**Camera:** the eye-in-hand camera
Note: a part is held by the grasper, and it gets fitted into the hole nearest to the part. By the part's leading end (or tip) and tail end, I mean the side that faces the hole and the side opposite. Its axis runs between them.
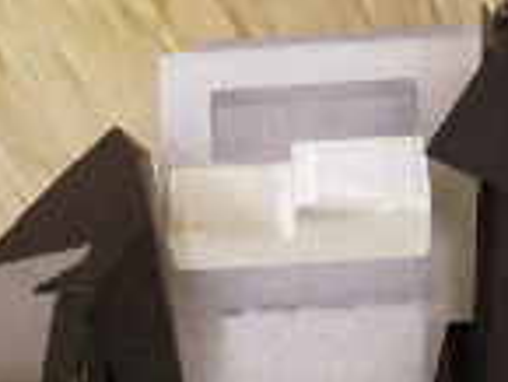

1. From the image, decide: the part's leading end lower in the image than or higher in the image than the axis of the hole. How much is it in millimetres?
lower, 1.1 mm

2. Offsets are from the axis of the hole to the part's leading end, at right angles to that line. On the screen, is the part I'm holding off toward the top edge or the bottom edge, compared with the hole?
bottom

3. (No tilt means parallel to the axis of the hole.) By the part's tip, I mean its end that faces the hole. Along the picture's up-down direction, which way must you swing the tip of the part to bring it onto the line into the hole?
Upward

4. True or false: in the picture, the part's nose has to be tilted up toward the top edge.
True

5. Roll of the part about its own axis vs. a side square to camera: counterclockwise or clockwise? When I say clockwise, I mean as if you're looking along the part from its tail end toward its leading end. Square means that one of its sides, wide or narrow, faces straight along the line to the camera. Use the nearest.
clockwise

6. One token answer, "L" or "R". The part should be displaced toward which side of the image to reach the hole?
R

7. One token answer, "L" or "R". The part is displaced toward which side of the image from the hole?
L
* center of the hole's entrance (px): [322, 269]
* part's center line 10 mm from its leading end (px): [294, 171]
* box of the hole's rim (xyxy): [213, 224, 434, 315]
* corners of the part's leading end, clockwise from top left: [179, 201], [421, 186], [428, 257], [177, 272]
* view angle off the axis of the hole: 14 degrees
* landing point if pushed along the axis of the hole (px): [310, 278]
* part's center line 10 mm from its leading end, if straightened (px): [295, 198]
